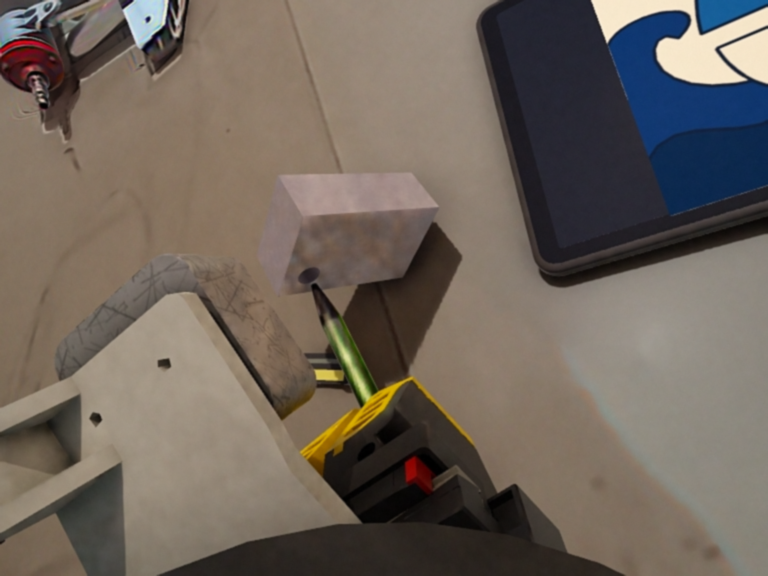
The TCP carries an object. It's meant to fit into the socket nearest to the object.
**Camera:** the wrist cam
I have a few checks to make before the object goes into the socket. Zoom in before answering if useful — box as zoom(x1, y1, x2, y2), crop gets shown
zoom(250, 230, 350, 330)
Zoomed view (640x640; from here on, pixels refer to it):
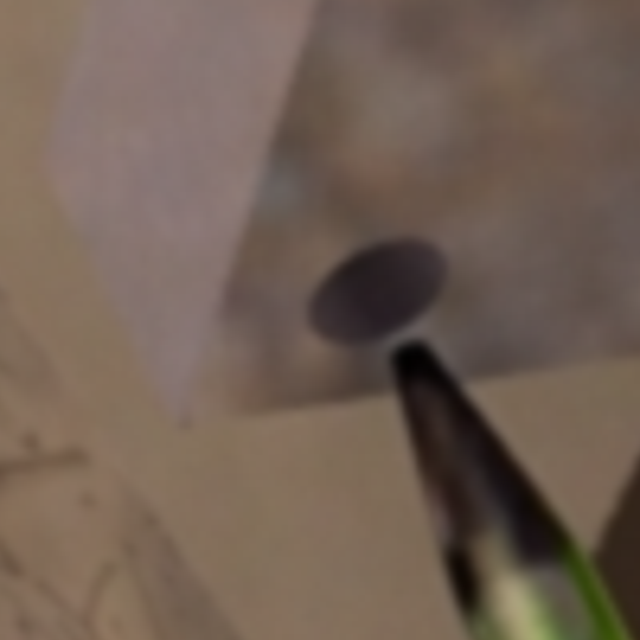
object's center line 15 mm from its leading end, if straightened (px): [491, 498]
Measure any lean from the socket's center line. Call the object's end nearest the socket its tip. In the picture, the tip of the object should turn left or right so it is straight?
left
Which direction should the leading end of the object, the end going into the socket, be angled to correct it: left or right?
left
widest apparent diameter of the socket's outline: 151 px
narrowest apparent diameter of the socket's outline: 87 px
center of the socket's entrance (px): [378, 292]
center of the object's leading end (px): [403, 342]
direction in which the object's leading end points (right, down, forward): [-0.44, -0.77, 0.46]
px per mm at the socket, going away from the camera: 8.2
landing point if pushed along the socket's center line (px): [377, 295]
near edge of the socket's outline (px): [356, 252]
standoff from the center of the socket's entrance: 0.005 m
